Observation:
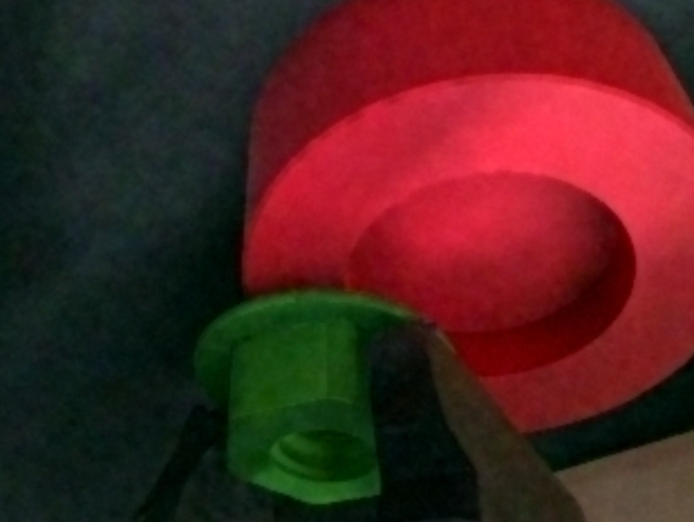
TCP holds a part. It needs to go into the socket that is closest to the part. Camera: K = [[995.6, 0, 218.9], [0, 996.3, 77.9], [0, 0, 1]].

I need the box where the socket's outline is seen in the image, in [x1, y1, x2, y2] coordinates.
[346, 171, 636, 376]
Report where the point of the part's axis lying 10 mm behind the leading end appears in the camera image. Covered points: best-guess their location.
[324, 433]
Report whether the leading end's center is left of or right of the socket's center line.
Left
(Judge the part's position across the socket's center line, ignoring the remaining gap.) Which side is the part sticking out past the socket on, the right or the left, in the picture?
left
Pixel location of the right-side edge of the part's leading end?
[457, 357]
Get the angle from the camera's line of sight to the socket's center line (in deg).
46°
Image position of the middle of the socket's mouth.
[488, 282]
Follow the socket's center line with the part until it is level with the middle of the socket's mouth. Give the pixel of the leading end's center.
[323, 345]
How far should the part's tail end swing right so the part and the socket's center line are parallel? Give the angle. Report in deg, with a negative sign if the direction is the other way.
+2
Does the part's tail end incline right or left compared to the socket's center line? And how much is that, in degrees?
Left, 2°
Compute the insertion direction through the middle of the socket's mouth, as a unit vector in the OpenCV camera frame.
[0.06, -0.55, 0.83]
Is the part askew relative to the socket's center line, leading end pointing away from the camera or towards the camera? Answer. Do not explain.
Towards
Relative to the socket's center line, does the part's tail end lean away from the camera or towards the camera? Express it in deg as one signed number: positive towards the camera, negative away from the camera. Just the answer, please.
-9
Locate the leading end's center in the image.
[324, 362]
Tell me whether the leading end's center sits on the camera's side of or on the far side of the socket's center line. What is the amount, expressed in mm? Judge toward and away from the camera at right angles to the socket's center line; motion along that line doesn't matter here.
Far side, 9 mm
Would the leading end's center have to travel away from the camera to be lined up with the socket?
No
